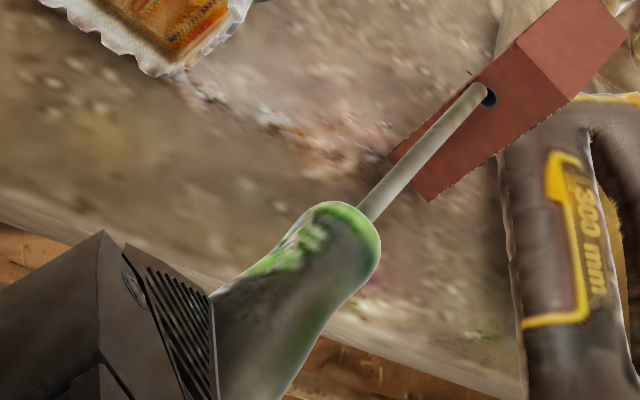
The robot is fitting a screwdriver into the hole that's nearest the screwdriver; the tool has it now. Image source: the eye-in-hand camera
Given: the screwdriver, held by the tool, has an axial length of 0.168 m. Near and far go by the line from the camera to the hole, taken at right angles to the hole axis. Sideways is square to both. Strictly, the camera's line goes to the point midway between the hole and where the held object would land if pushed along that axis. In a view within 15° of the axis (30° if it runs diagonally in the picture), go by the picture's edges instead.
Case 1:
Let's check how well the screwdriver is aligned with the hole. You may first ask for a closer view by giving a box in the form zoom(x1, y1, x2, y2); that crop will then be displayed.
zoom(430, 40, 530, 140)
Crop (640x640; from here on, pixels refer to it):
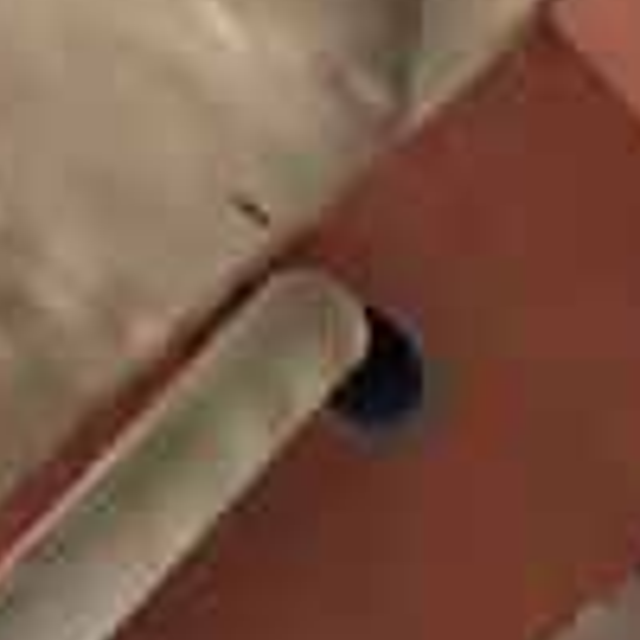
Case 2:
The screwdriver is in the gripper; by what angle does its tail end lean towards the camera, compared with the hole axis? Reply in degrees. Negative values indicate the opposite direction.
0.9
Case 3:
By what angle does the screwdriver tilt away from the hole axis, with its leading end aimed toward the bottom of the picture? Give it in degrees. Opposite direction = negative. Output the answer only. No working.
-0.8
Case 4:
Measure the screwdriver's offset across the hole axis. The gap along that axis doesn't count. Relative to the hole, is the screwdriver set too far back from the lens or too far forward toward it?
Too far forward toward the lens, 2 mm.
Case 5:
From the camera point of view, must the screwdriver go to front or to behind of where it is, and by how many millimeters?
To behind, 2 mm
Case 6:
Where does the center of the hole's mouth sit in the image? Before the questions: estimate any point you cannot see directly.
(360, 365)
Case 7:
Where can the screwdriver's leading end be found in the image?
(320, 315)
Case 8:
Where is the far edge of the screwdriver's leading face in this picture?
(287, 348)
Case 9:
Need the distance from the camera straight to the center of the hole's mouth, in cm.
22.8 cm
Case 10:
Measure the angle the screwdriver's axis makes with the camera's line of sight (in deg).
40.1 degrees
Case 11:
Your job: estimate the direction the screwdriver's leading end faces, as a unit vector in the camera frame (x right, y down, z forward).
[0.60, -0.56, 0.58]
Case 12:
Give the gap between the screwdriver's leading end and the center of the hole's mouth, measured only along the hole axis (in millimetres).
2 mm
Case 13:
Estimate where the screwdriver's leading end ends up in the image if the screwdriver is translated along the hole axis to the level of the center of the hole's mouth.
(338, 298)
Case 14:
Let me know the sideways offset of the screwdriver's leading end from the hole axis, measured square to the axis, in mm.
4 mm
